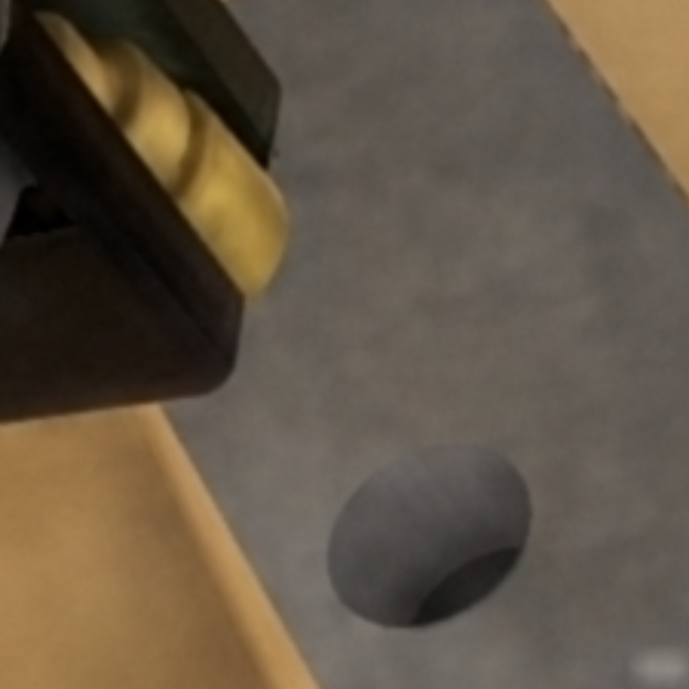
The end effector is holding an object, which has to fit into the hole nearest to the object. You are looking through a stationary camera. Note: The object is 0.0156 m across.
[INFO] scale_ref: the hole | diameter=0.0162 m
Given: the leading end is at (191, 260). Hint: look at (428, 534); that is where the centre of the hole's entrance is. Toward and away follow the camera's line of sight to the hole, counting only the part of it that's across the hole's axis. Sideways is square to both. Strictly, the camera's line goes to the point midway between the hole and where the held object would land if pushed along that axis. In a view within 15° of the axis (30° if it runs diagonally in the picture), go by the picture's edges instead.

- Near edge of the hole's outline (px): (479, 603)
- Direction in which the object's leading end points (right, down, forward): [0.49, 0.55, 0.67]
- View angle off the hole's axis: 41 deg
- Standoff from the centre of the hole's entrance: 33.6 mm
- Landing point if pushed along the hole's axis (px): (382, 517)
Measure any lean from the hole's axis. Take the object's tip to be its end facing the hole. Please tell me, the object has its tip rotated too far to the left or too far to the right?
Too far to the right.
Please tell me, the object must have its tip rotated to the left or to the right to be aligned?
To the left.
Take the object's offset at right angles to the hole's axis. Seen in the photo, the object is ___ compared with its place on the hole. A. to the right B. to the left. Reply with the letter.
B
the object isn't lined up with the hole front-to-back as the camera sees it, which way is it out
back, away from the camera
